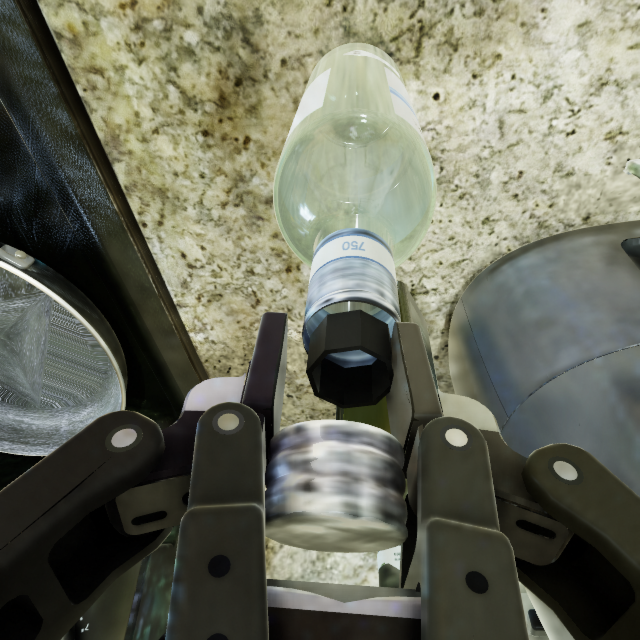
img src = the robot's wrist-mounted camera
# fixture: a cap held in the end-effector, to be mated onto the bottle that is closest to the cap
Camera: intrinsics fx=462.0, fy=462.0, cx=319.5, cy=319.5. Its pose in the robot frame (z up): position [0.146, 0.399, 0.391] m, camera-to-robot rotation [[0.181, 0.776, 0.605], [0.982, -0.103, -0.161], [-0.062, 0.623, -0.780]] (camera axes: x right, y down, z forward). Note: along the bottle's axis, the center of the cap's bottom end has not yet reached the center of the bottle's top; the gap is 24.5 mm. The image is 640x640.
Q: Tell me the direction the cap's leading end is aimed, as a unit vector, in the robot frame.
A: [-0.23, 0.04, -0.97]

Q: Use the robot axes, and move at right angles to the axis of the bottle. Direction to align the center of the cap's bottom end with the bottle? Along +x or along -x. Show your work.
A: Move right ≈ 3.3 mm, along [0.17, 0.99, 0.00]
Move to the far side ≈ 3.1 mm, along [0.99, -0.17, 0.00]
x: 3.3 × 0.17 + 3.1 × 0.99 = 3.6 mm
So: +x

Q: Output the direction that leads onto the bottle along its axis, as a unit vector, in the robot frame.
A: [0.00, 0.00, -1.00]

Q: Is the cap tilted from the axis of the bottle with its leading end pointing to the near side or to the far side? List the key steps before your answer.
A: If it were straight, the cap would be seen about 54° from end-on
It's seen about 67° from end-on
Its back end leans 67 - 54 = 13° to the far side, so its leading end points to the near side
So: near side

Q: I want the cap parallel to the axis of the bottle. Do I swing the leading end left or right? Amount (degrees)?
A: 0°

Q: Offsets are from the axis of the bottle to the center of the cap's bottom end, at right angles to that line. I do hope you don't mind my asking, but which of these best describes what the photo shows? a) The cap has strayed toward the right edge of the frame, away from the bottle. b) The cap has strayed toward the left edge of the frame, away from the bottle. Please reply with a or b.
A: b

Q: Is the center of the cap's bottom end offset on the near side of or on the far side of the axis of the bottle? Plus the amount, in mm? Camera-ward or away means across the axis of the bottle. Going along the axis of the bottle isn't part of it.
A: near side, 3.1 mm

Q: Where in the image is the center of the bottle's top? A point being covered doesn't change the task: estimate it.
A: (351,378)

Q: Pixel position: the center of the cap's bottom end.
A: (336,448)

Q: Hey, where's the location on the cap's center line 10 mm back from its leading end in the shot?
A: (334,494)

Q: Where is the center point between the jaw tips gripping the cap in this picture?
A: (337,343)

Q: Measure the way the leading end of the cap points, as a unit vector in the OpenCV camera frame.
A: [0.06, -0.79, 0.62]

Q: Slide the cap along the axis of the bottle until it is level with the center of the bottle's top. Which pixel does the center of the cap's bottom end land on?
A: (339,370)

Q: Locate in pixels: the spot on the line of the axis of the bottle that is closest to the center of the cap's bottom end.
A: (350,457)

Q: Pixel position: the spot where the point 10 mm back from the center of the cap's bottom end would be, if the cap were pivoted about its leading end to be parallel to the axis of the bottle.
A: (334,489)
